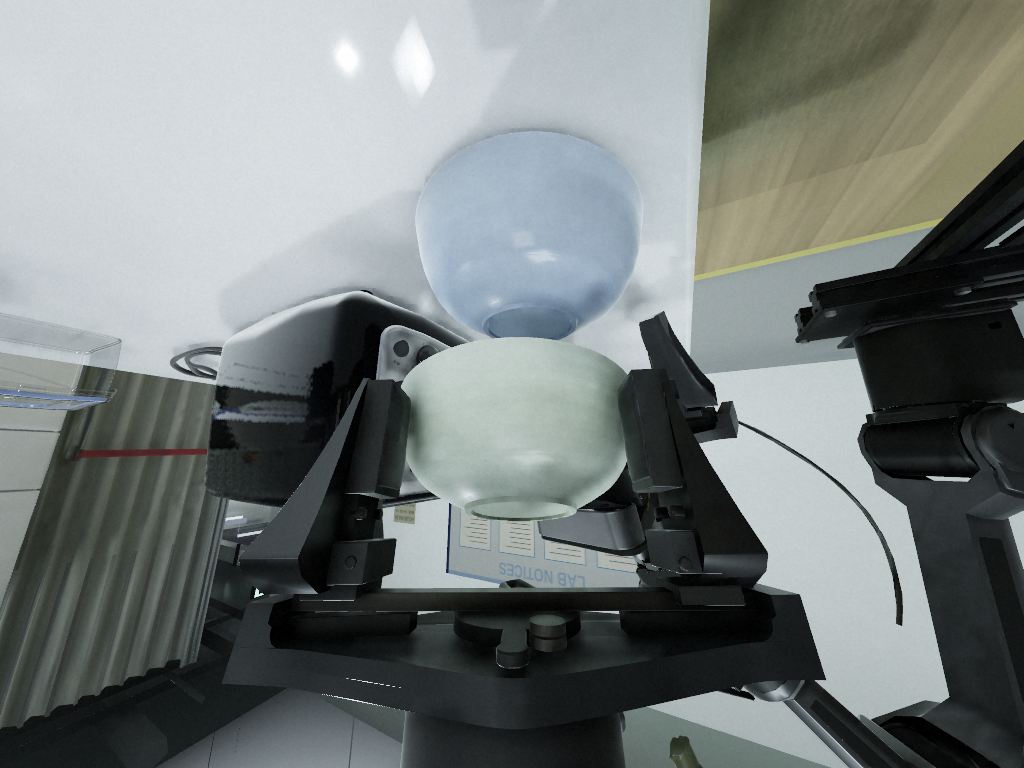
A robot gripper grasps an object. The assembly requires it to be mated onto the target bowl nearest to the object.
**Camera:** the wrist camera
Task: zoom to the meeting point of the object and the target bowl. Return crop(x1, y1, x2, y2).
crop(380, 220, 700, 540)
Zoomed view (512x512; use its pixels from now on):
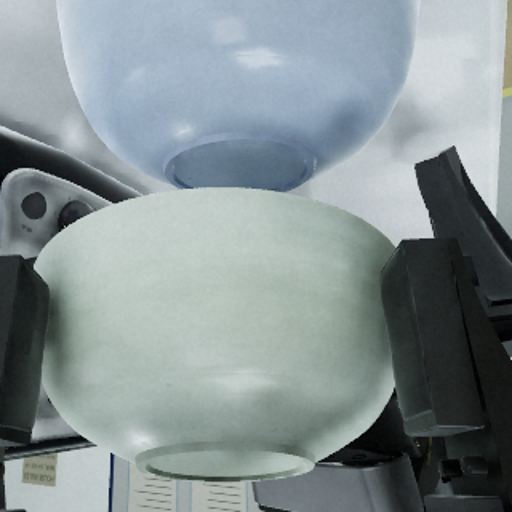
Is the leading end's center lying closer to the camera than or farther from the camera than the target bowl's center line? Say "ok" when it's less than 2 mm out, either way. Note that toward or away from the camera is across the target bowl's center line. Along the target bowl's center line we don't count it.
farther
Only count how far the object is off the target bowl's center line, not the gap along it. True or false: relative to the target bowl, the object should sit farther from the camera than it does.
False
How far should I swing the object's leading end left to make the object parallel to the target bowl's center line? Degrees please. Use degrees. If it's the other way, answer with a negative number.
-1
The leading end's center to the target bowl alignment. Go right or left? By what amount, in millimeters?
right, 7.7 mm
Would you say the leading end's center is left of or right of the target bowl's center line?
left
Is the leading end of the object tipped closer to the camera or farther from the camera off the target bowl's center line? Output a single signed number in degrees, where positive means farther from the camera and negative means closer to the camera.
19
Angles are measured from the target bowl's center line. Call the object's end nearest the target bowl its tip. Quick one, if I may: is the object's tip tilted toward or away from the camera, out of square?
Away
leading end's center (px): [219, 303]
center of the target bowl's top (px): [238, 174]
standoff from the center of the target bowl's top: 44.9 mm
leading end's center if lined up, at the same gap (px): [241, 297]
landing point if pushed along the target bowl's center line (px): [218, 189]
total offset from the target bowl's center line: 16.1 mm
